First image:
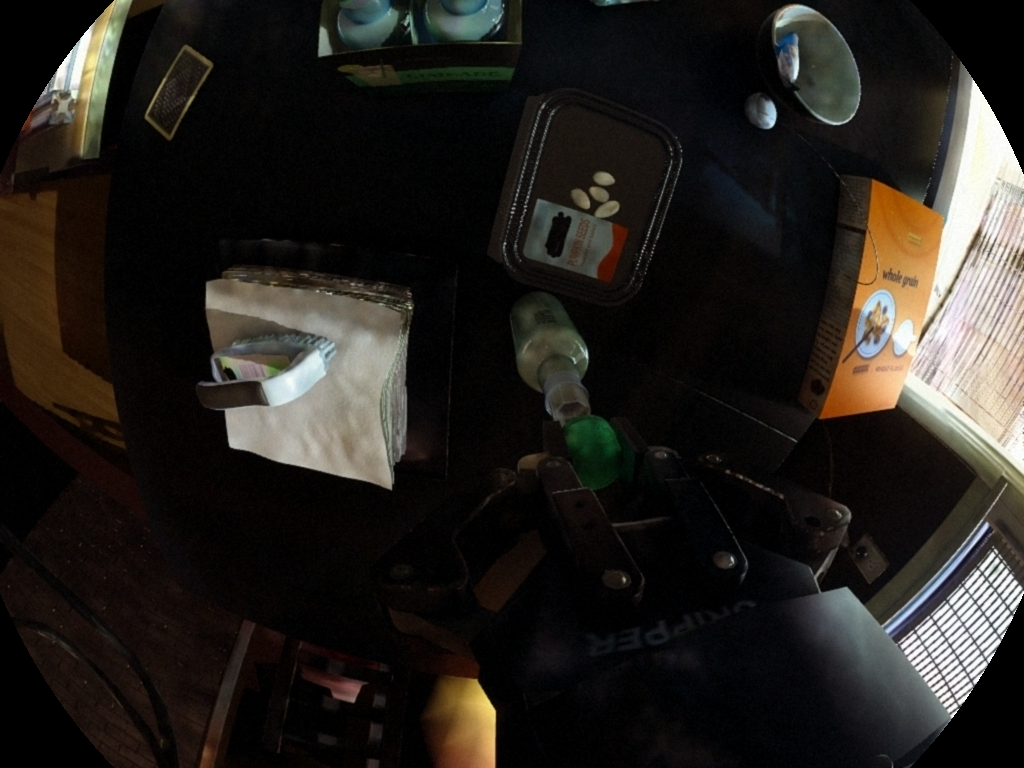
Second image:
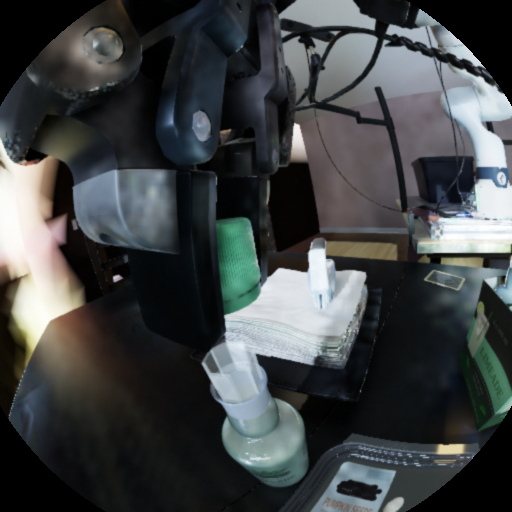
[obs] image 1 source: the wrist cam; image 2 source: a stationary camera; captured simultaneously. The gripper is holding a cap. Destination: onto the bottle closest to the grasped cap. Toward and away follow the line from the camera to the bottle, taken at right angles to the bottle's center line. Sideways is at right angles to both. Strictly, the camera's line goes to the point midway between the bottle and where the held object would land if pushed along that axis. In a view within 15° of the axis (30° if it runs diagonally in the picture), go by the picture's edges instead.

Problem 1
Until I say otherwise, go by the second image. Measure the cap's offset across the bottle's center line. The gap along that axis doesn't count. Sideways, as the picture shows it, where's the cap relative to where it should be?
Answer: Too far right

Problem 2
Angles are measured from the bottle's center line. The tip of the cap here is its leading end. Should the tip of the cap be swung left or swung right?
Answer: It should be swung right.

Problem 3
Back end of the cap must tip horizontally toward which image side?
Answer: Left

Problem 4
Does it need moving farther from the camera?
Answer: Yes.

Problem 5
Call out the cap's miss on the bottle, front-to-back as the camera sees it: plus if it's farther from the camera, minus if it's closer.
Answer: -4 mm
